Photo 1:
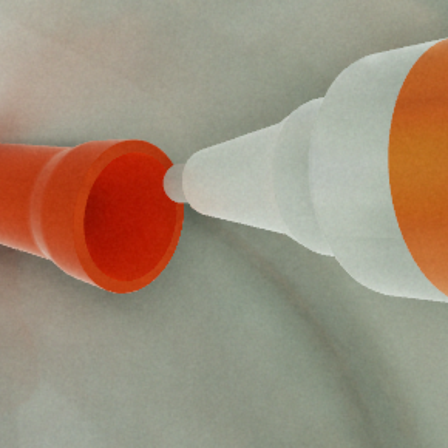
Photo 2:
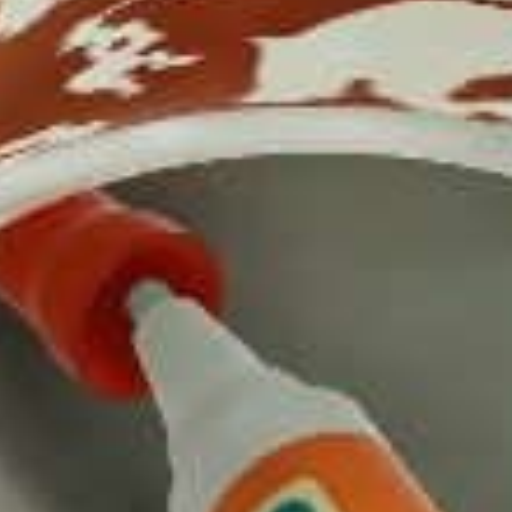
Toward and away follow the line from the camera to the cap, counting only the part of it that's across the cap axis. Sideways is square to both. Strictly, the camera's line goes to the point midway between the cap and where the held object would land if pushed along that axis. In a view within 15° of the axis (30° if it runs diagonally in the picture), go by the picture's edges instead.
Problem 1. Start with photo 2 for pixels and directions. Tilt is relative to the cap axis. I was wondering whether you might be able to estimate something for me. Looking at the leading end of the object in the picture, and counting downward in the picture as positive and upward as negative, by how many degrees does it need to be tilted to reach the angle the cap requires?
+13°

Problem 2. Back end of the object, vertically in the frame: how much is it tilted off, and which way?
13°, down

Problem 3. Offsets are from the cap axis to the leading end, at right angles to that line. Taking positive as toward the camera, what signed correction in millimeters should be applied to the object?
-4.3 mm

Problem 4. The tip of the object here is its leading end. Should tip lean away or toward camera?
toward

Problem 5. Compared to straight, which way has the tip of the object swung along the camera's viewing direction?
Away from the camera

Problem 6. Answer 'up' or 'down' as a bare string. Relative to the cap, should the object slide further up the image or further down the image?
down

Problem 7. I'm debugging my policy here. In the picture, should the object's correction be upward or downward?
Downward
